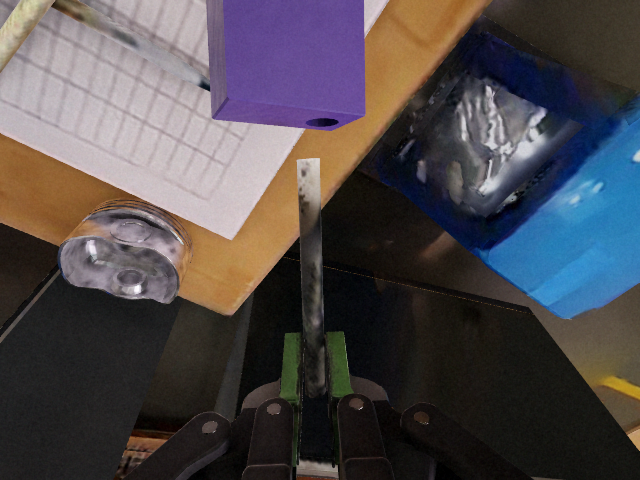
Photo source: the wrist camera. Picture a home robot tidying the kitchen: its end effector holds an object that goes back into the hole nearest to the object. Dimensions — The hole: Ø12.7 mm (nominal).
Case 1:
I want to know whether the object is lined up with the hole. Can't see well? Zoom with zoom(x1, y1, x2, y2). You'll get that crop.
zoom(190, 80, 360, 250)
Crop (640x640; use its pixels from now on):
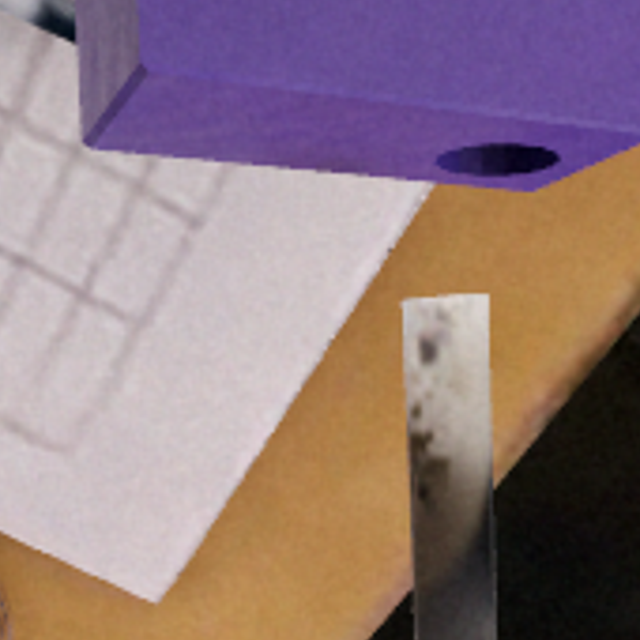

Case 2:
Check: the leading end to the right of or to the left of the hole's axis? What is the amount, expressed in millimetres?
6 mm left

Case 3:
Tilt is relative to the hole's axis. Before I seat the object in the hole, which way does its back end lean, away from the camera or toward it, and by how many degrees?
Away from the camera, by 5 degrees.

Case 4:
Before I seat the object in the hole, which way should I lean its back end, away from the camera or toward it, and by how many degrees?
Toward the camera, by 5 degrees.

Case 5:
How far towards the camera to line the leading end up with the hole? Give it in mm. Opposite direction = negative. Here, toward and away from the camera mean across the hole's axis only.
+2
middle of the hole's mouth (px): (497, 160)
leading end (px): (444, 296)
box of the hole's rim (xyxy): [434, 144, 559, 176]
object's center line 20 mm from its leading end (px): (451, 488)
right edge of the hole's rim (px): (560, 159)
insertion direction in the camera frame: [-0.02, -1.00, -0.08]
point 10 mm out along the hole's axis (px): (499, 261)
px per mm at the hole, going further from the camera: 2.5
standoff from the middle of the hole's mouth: 13 mm
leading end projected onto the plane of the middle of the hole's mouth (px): (441, 166)
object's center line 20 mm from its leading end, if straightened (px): (449, 489)
